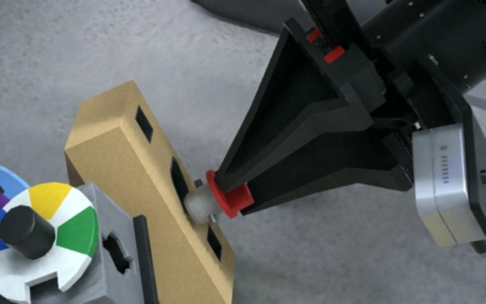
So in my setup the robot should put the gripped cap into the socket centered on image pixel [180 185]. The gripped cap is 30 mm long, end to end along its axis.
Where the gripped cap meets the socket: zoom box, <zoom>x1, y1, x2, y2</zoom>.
<zoom>140, 110, 330, 300</zoom>
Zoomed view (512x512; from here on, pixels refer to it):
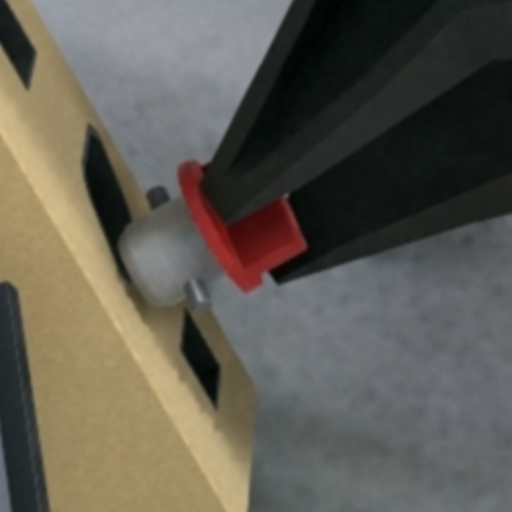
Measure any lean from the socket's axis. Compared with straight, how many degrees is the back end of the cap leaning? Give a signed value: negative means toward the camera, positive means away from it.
+6°
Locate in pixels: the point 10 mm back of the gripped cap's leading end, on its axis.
(183, 246)
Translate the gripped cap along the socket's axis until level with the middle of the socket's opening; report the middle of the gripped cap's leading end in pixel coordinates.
(127, 276)
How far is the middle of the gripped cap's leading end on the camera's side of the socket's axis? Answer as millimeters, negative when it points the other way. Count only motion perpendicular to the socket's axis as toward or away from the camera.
6.6
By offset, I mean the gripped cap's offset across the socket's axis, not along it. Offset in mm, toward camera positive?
6.6 mm
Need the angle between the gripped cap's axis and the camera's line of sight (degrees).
78°
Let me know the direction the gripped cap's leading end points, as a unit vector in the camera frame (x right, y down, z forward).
[-0.86, 0.48, 0.14]
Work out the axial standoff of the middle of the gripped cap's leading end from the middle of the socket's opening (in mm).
1.9 mm
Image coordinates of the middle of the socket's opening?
(109, 202)
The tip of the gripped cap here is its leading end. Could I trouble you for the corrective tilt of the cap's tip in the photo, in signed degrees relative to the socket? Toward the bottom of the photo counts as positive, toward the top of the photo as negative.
-7°
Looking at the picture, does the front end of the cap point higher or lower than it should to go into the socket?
lower
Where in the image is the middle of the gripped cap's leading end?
(136, 272)
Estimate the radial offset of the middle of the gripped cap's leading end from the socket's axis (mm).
15.2 mm
